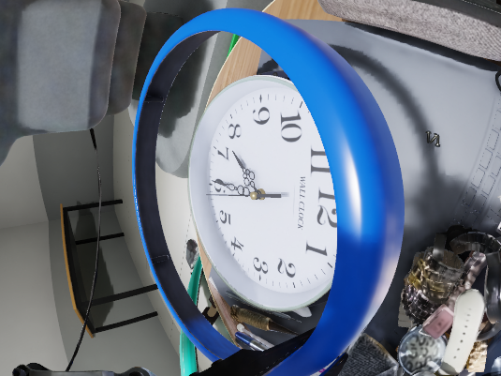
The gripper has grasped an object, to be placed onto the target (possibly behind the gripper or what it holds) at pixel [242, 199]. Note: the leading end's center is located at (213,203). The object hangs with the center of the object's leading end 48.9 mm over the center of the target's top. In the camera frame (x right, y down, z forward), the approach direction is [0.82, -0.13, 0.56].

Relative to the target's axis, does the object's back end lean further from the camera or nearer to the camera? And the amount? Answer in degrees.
0 degrees
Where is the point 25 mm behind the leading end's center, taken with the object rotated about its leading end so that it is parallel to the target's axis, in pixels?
(181,209)
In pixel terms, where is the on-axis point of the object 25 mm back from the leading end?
(181,209)
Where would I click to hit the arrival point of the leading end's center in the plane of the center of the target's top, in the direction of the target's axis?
(262,194)
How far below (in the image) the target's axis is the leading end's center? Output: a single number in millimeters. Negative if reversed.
-0.7
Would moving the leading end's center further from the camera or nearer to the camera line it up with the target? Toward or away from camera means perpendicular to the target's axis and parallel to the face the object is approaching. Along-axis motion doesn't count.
further
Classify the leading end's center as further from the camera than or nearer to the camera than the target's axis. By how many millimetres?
nearer, 28.4 mm
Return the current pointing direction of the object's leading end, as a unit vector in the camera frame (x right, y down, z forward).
[0.82, -0.13, 0.56]
